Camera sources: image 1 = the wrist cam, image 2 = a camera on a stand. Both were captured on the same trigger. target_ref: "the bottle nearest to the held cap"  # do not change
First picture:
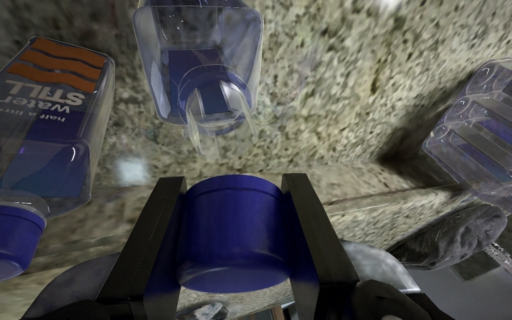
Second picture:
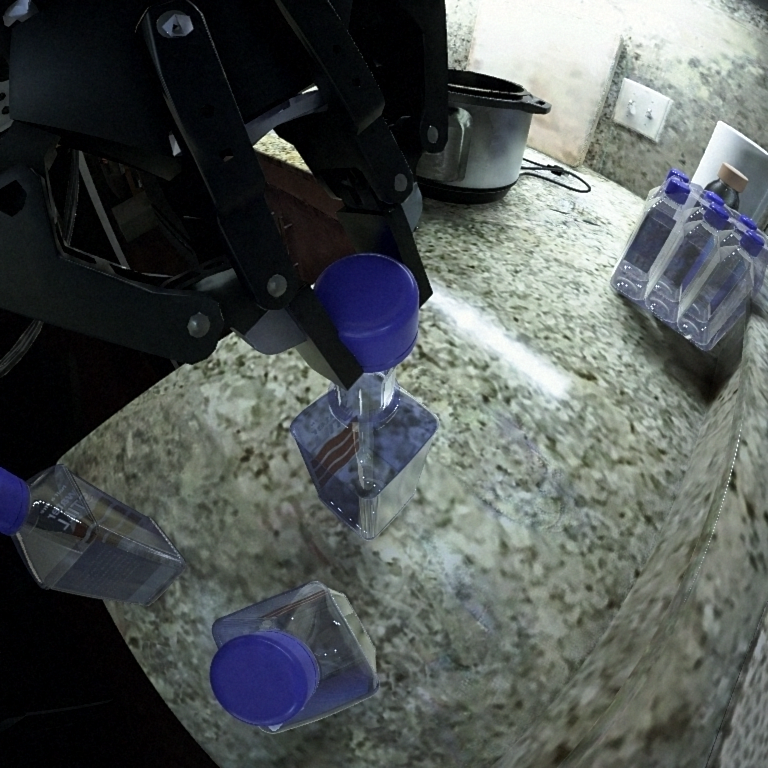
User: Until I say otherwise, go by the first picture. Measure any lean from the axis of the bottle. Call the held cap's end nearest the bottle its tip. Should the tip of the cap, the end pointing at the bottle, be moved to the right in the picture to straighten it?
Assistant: No
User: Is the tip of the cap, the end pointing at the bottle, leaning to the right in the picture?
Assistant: Yes
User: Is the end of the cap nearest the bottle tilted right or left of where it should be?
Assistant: right
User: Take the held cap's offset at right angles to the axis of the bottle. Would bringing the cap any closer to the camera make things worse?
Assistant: No
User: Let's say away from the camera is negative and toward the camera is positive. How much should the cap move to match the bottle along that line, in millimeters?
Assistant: +5 mm
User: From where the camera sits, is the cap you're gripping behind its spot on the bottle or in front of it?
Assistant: Behind
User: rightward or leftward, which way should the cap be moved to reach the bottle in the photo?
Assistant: rightward
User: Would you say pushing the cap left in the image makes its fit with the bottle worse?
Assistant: Yes
